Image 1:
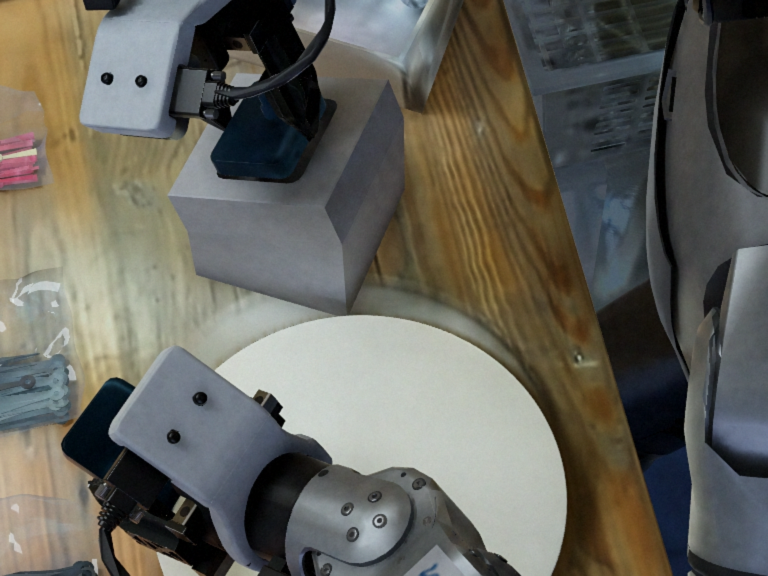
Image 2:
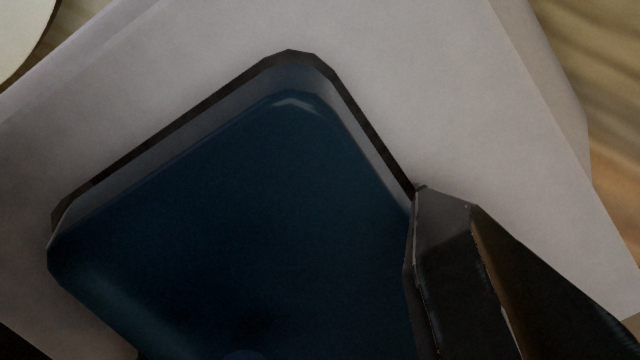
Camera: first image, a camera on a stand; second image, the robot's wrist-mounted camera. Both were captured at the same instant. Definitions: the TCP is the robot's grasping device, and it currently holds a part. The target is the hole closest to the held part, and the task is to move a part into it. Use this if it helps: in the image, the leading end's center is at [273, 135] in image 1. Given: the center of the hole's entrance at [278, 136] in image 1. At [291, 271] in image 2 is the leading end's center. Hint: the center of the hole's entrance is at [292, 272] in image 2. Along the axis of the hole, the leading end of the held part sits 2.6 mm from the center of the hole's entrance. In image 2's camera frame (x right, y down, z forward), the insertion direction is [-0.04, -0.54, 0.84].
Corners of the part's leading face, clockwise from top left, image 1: [258, 93], [332, 96], [289, 180], [213, 174]
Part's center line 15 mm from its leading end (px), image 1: [263, 115]
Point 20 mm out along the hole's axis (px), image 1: [265, 109]
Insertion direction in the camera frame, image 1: [0.29, 0.64, 0.71]
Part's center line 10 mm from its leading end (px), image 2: [292, 314]
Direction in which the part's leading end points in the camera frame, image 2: [-0.05, -0.51, 0.86]
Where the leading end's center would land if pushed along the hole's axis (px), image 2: [291, 260]
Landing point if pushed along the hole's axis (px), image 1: [275, 138]
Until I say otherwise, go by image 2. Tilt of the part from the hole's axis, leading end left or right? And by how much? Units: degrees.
0°
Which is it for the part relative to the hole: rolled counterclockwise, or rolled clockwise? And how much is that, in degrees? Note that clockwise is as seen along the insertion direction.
1° clockwise
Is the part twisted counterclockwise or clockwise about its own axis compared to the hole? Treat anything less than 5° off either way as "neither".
neither
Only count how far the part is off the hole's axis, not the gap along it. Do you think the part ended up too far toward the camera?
Yes
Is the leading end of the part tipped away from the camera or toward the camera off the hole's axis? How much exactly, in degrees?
1° away
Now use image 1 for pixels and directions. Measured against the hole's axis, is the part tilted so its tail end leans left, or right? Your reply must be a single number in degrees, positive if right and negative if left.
-1
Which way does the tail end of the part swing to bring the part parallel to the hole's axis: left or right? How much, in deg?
1° right
